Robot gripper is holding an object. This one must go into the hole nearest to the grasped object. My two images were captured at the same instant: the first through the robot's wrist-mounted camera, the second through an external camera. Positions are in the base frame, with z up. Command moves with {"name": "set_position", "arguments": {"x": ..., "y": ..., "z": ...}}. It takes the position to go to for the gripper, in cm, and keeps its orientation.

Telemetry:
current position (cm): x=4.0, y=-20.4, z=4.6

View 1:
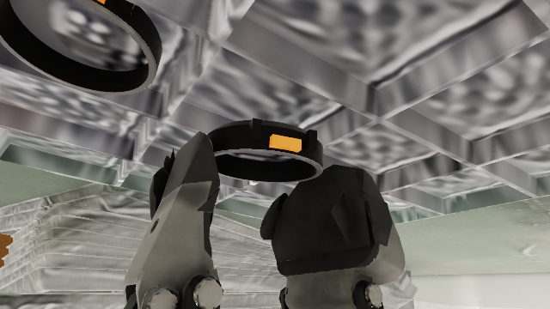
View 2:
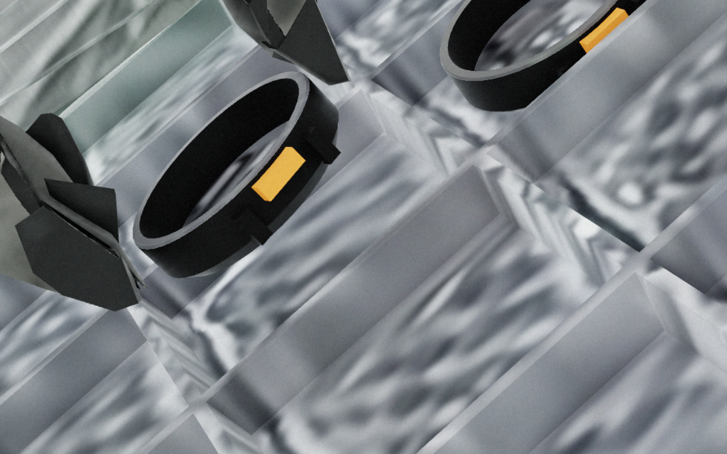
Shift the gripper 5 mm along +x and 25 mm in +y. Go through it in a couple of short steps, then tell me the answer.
Now at x=4.0, y=-20.4, z=4.6
Move by x=0.5, y=2.5, z=0.0
x: 4.0 + 0.5 = 4.5
y: -20.4 + 2.5 = -17.9
z: 4.6 + 0.0 = 4.6
So: {"name": "set_position", "arguments": {"x": 4.5, "y": -17.9, "z": 4.6}}
